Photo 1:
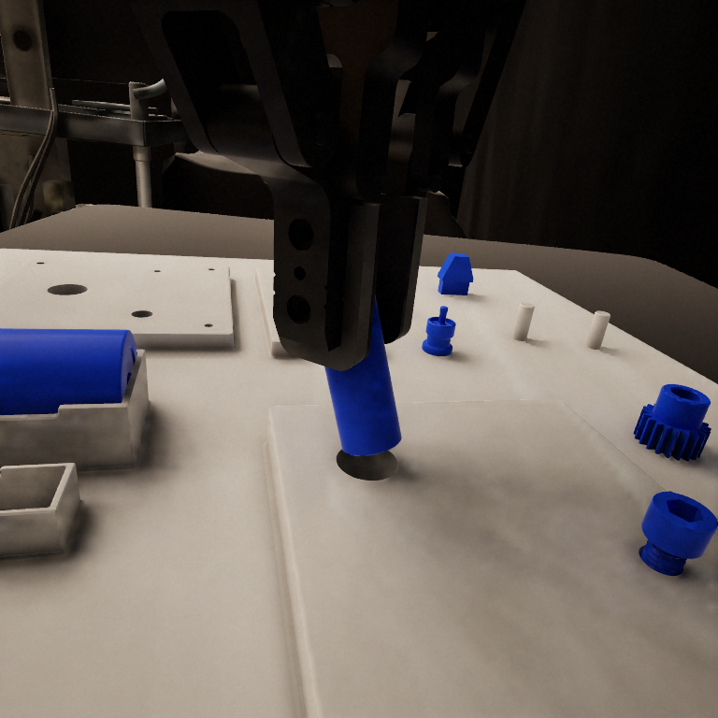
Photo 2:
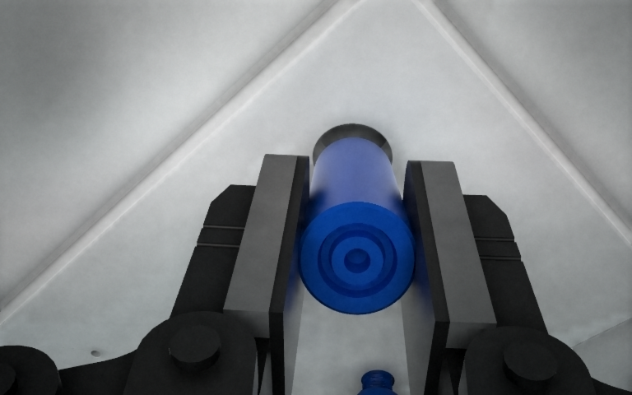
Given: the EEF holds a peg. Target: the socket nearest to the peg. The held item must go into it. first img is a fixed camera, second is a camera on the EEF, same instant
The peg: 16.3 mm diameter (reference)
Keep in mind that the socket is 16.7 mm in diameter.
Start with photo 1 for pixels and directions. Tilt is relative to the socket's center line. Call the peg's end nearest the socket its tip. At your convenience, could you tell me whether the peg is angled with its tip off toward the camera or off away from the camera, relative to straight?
Toward
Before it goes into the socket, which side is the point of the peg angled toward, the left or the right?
It's angled toward the right.
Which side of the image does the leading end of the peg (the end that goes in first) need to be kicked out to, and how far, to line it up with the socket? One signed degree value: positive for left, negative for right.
17.7°
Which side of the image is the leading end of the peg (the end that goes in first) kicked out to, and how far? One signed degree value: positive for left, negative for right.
-17.7°
